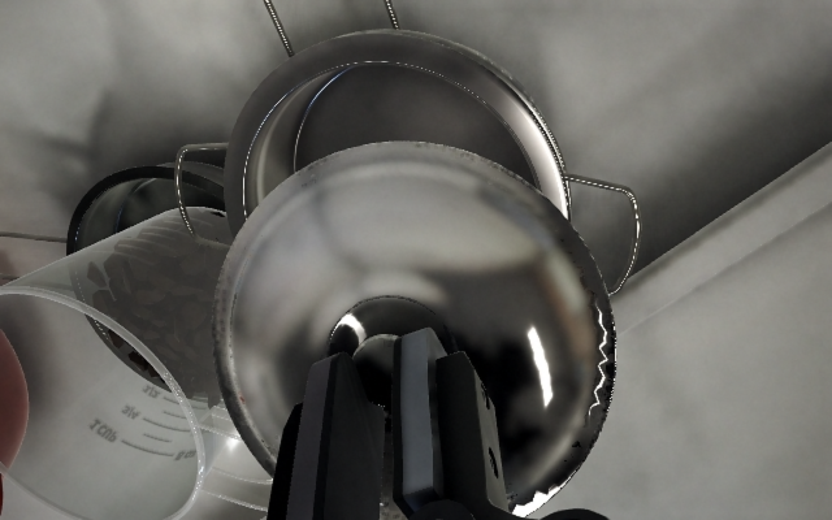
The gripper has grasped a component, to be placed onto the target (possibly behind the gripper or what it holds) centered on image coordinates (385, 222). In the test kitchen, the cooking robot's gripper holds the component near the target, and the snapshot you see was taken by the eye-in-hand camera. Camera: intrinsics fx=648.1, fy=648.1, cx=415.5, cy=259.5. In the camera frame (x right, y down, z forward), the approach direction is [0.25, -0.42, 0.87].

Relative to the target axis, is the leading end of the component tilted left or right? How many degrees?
left, 2.7 degrees

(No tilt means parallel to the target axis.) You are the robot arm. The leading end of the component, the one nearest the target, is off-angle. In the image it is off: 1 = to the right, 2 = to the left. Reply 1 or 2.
2

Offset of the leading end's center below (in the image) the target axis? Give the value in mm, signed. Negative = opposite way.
+14.4

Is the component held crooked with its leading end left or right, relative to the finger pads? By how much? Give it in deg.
left, 0.1 degrees

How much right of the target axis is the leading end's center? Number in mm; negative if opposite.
+15.2

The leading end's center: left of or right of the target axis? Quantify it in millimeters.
right, 15.2 mm

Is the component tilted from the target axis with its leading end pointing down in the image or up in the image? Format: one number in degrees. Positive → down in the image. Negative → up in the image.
+17.3

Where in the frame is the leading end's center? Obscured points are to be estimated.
(402, 350)

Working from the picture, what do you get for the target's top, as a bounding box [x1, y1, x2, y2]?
[222, 34, 570, 373]

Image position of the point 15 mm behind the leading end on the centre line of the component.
(386, 370)

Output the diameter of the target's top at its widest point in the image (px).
366 px

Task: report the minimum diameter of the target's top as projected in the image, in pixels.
321 px

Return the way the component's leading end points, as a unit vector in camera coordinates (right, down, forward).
[0.19, -0.14, 0.97]

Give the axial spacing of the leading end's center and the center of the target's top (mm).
38.0 mm

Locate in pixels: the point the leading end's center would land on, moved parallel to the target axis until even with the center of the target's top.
(439, 275)

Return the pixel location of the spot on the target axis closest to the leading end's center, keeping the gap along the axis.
(335, 286)

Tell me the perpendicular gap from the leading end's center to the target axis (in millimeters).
21.0 mm
